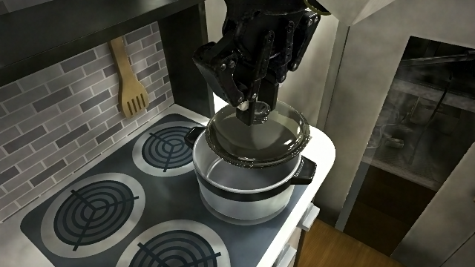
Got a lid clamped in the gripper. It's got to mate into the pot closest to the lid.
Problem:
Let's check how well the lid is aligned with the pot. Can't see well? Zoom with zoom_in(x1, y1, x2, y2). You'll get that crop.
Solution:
zoom_in(140, 0, 370, 230)
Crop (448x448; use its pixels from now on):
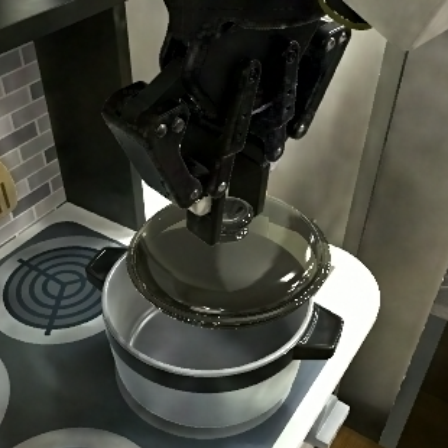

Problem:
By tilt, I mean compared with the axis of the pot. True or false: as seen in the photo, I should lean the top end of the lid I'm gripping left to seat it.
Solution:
False

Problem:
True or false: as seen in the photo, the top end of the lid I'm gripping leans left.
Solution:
True

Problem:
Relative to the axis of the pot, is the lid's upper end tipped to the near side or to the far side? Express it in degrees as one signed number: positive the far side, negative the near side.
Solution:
1

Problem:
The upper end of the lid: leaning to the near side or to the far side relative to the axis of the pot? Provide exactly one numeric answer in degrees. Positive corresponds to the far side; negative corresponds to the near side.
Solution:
1

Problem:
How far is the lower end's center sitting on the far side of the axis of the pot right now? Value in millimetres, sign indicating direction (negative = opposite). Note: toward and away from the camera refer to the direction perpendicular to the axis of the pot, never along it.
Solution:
15

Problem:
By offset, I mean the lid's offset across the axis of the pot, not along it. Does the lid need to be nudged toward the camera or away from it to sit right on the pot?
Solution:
Toward it
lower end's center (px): (227, 262)
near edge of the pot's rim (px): (204, 370)
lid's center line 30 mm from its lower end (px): (226, 222)
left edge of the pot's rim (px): (106, 287)
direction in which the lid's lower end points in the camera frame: [0.06, 0.77, 0.64]
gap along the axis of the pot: 8 mm
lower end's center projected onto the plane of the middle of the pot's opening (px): (227, 272)
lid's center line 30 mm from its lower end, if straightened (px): (228, 222)
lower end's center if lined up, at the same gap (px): (206, 279)
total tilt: 2°
